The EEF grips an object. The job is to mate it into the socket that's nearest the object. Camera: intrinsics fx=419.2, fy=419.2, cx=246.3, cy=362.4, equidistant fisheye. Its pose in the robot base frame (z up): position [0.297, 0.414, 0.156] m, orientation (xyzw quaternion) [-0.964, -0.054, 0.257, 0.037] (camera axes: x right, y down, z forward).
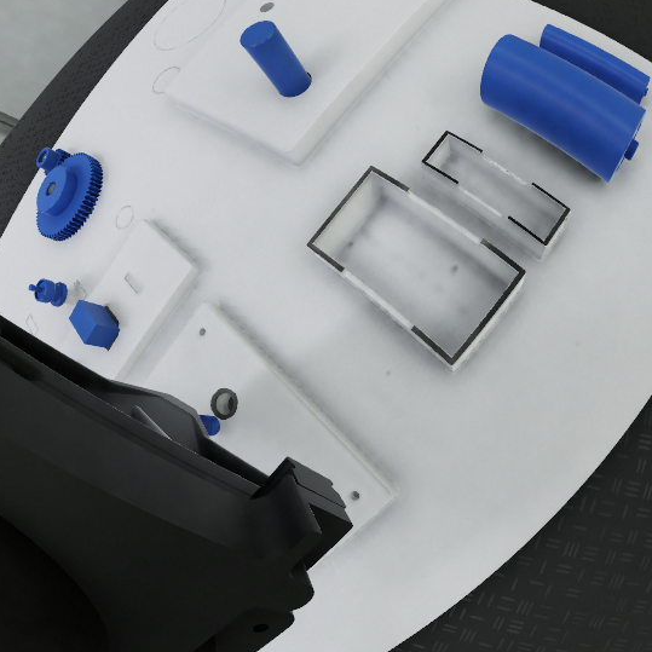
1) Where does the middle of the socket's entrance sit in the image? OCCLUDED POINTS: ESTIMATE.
x=224, y=403
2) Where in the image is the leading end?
x=211, y=425
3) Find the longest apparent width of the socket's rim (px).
22
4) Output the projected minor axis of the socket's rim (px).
18
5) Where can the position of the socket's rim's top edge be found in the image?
x=223, y=392
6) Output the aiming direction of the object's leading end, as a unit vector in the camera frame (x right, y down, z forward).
[0.47, 0.15, 0.87]
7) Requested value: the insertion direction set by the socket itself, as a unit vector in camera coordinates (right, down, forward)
[0.49, 0.10, 0.87]
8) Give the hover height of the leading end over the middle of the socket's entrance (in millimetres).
3.1
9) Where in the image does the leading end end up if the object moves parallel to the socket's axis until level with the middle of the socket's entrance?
x=215, y=425
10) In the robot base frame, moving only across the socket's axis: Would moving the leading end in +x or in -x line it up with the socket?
+x
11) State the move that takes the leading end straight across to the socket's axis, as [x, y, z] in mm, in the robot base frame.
[2.6, 9.3, 0.0]
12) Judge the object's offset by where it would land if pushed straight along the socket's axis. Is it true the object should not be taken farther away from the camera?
Yes
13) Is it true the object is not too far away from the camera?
No
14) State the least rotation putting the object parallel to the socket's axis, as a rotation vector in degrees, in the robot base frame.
[3, -1, 0]
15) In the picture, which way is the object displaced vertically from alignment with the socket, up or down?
Down
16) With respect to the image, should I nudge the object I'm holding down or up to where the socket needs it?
up
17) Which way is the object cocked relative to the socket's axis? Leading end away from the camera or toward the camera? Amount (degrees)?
1.1° away
